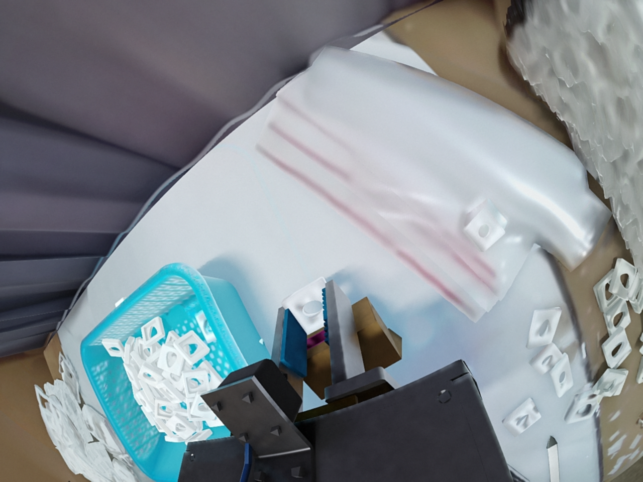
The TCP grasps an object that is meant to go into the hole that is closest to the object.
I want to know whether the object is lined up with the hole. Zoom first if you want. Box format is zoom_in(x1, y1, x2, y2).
zoom_in(290, 250, 400, 360)
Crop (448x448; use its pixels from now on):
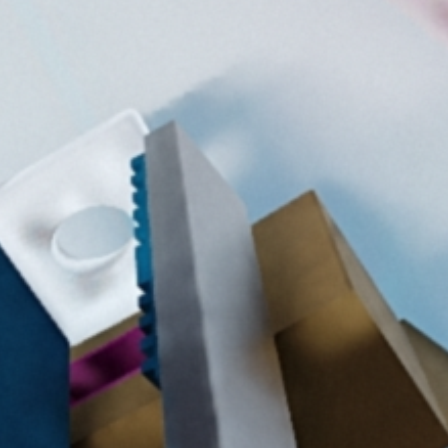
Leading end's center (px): (143, 302)
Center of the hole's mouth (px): (144, 345)
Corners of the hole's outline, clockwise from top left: (54, 375), (236, 273), (243, 309), (50, 415)
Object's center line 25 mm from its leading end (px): (60, 183)
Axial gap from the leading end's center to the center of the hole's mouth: 0.0063 m
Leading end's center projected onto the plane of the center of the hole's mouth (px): (163, 329)
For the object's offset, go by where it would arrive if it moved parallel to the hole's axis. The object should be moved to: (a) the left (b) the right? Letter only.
a
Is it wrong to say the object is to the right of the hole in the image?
No
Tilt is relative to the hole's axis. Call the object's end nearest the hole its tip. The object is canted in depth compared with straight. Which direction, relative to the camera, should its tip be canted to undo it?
Away from the camera
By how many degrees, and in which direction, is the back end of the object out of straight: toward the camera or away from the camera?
4°, away from the camera
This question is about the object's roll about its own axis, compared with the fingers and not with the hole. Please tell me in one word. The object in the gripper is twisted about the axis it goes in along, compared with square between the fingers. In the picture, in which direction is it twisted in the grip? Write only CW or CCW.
CCW
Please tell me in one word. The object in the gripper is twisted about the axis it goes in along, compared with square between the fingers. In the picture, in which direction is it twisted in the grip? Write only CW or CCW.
CCW
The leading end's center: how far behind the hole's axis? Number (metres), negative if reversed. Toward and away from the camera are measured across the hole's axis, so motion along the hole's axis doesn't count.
0.0005
